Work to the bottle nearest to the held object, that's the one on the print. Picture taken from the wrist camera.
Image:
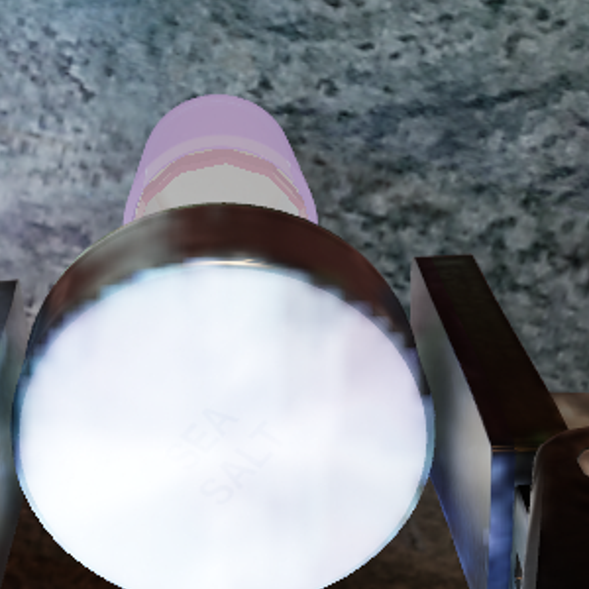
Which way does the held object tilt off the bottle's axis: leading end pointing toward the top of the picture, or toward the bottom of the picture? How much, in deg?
Up, 10°
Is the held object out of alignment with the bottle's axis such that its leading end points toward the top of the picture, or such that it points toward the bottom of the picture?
Up
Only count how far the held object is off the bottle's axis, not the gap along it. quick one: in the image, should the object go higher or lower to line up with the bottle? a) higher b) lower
b
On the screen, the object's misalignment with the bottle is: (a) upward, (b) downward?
(a) upward
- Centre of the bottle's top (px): [221, 249]
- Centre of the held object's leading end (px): [220, 378]
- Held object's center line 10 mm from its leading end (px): [221, 428]
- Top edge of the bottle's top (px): [222, 157]
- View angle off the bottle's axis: 15°
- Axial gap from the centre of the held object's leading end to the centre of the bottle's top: 99.6 mm
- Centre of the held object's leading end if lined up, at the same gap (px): [231, 469]
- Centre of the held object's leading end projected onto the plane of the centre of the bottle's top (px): [214, 195]
